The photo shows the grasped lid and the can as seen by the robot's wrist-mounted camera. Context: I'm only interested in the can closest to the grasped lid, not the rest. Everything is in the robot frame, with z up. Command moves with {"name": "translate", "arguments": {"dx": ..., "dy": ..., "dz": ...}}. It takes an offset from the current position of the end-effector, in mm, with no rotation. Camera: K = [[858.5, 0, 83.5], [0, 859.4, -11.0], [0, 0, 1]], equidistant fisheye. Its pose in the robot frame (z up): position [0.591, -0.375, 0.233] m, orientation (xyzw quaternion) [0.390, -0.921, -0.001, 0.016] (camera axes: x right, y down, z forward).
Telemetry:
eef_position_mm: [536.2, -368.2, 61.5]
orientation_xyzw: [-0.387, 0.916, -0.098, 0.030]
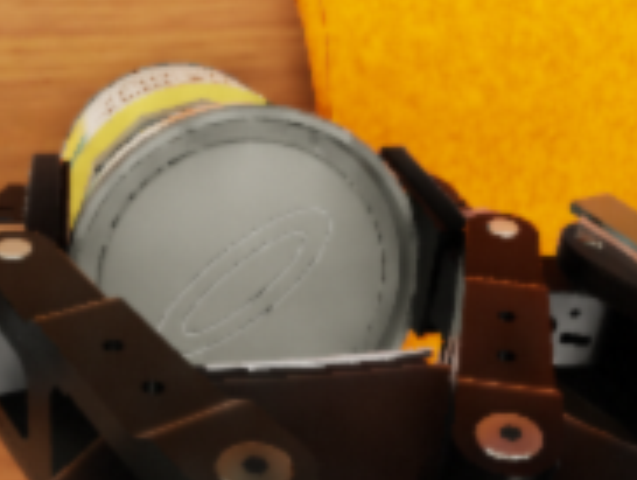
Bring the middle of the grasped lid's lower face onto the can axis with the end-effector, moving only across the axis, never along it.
{"name": "translate", "arguments": {"dx": -0.4, "dy": 1.2, "dz": 0.0}}
